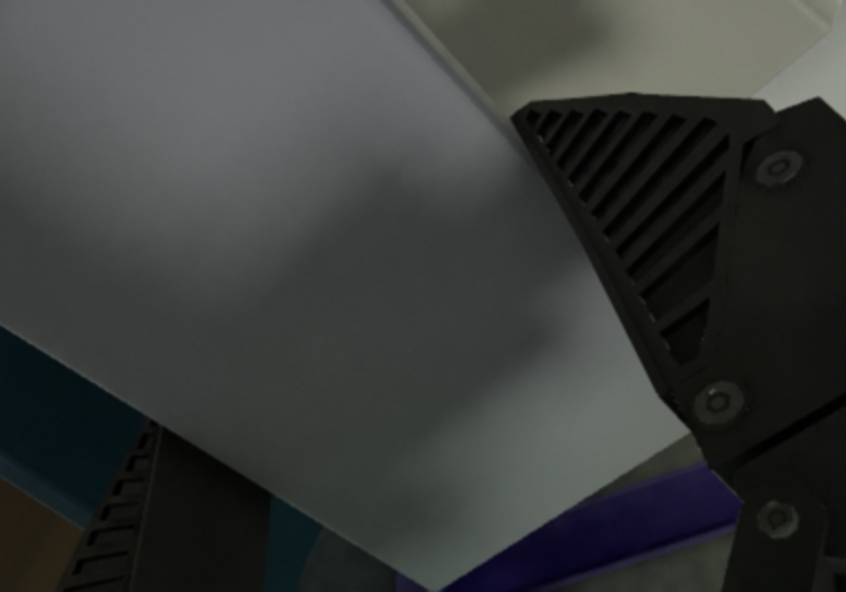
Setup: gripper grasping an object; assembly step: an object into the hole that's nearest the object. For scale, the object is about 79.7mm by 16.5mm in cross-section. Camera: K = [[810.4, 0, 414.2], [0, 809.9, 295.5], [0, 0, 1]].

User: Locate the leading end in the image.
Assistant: (570, 478)
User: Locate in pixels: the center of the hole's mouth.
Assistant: (594, 535)
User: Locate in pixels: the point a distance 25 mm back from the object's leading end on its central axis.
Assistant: (498, 419)
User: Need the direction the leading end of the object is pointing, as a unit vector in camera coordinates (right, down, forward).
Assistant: [0.66, 0.58, 0.47]
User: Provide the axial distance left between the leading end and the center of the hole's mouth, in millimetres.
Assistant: 18
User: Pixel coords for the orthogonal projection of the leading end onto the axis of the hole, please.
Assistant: (568, 479)
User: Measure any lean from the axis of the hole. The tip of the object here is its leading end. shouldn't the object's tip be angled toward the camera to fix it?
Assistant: yes
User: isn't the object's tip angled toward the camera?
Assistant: no
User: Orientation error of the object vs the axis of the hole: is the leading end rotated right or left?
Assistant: right
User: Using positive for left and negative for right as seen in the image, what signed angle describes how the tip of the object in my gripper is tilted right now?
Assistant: -19°
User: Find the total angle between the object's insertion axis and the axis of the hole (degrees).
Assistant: 19
